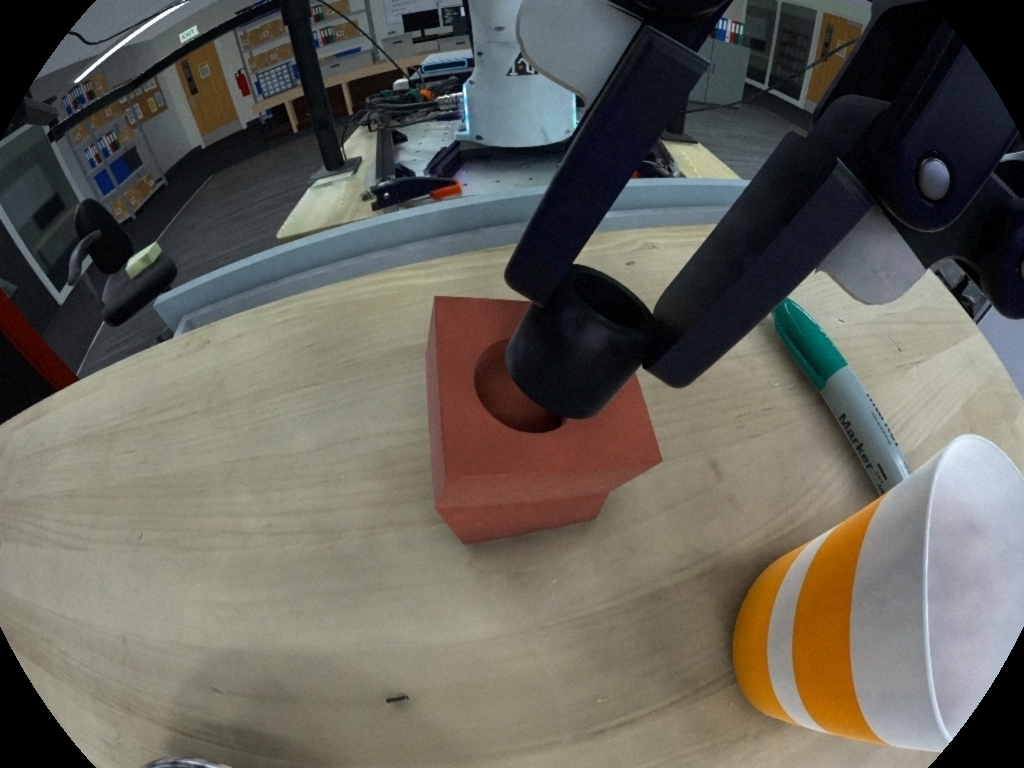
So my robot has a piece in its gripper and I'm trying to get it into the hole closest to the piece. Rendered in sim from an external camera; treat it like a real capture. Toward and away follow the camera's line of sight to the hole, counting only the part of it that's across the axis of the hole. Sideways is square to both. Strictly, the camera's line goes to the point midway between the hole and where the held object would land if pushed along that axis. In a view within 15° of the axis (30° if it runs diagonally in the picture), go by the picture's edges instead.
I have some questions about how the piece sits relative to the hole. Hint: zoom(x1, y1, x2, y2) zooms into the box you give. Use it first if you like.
zoom(370, 240, 660, 530)
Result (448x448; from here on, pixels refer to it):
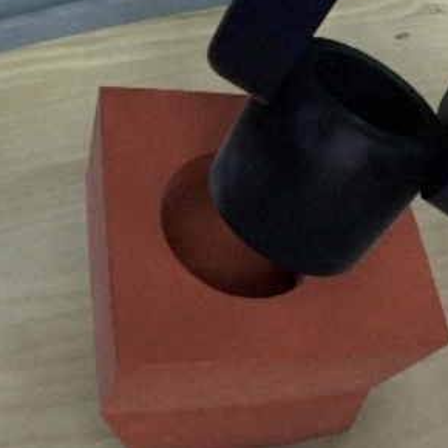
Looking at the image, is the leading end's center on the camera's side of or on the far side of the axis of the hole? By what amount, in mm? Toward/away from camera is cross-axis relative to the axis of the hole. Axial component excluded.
Camera's side, 5 mm
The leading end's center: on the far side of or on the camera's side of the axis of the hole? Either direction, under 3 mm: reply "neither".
Camera's side
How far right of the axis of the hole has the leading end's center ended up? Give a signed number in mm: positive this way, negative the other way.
4
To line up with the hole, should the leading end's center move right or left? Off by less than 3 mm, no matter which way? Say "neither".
Left
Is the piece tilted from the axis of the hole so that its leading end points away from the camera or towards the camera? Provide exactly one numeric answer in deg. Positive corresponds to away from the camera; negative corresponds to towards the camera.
-16
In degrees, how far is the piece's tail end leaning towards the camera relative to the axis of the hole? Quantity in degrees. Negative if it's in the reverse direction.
-16
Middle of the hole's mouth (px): (245, 219)
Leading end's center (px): (291, 205)
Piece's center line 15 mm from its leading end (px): (360, 106)
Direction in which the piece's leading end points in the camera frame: [-0.40, 0.65, 0.65]
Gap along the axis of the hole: 14 mm
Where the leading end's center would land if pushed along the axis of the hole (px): (253, 259)
